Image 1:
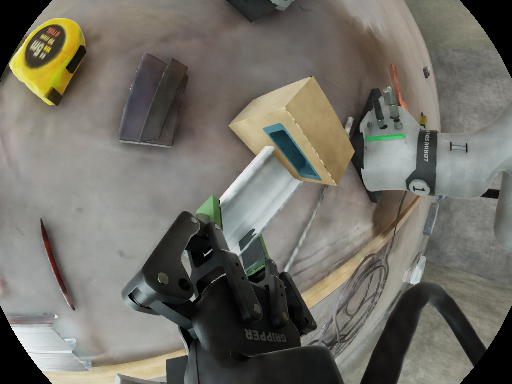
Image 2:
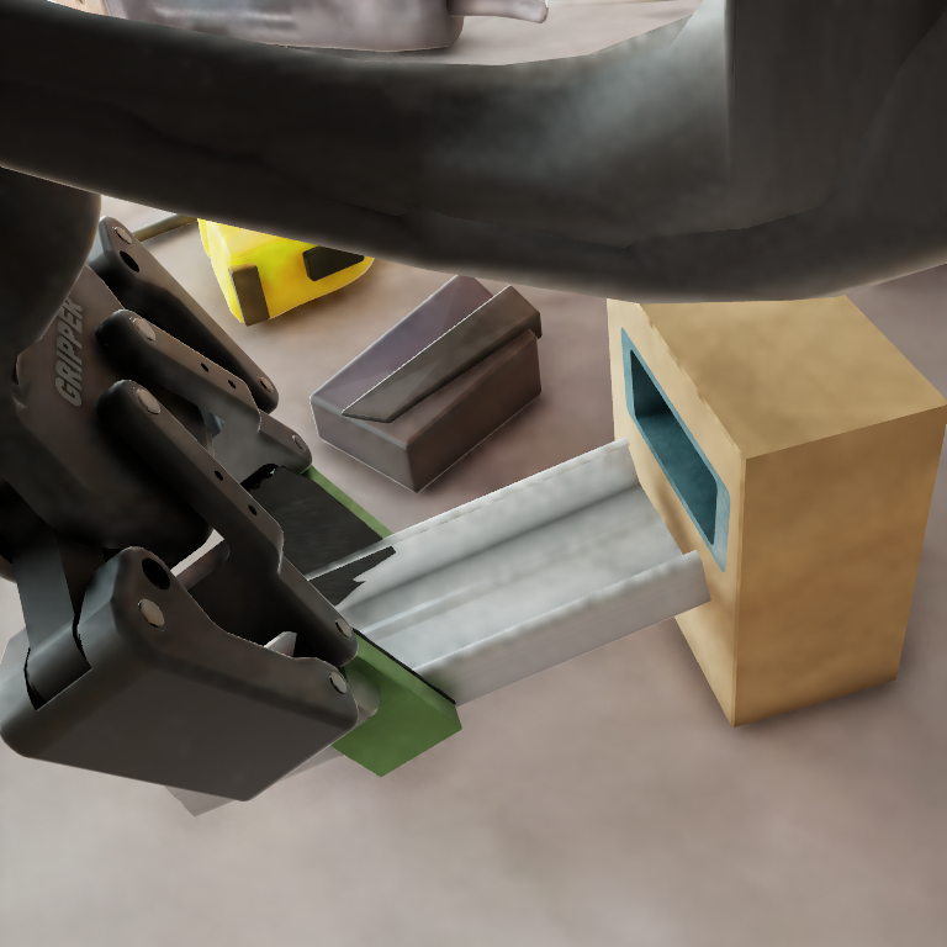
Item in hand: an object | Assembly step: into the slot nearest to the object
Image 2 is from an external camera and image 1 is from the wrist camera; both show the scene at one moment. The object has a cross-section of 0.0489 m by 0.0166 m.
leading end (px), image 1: (285, 164)
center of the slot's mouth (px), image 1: (293, 154)
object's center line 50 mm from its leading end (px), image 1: (249, 205)
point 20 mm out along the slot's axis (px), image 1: (280, 172)
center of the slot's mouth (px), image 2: (670, 444)
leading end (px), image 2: (666, 516)
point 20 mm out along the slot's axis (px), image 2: (589, 466)
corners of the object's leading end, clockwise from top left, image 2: (624, 434), (701, 558), (714, 607), (638, 481)
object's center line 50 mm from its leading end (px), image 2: (473, 597)
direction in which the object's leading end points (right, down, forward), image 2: [0.92, -0.39, -0.01]
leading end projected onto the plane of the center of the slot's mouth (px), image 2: (684, 511)
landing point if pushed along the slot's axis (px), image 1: (287, 160)
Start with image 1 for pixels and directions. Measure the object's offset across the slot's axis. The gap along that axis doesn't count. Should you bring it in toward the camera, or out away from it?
In toward the camera
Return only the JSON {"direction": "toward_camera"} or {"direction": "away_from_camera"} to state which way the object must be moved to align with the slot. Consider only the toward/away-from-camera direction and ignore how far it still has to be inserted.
{"direction": "toward_camera"}
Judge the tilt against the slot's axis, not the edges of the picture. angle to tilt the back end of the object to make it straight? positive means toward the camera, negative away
+8.8°
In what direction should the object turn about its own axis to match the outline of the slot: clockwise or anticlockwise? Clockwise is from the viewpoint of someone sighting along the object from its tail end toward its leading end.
clockwise
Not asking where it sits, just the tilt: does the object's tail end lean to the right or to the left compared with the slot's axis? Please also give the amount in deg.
left, 4.9°
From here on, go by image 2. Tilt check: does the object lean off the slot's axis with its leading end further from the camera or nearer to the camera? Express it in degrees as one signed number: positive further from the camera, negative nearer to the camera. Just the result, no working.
-6.5
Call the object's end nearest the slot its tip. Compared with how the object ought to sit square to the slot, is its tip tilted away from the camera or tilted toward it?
Toward it
